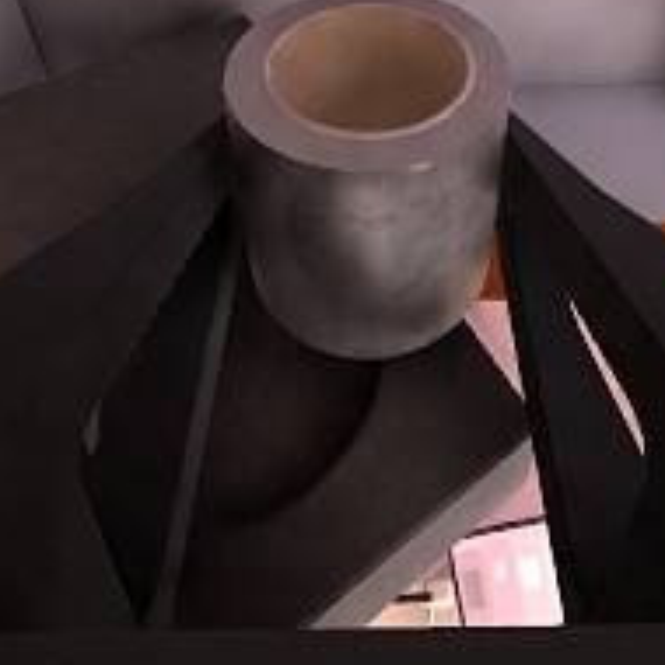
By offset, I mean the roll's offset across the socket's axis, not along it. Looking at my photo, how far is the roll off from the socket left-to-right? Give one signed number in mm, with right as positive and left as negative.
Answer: +26 mm
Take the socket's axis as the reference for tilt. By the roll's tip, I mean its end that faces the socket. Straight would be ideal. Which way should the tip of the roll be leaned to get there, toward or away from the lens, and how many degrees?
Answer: Away from the lens, 3°
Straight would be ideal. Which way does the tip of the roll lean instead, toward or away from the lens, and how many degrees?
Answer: Toward the lens, 3°
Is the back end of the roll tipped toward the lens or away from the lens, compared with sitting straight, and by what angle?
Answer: Away from the lens, 3°
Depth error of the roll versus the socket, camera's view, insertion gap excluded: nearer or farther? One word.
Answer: farther
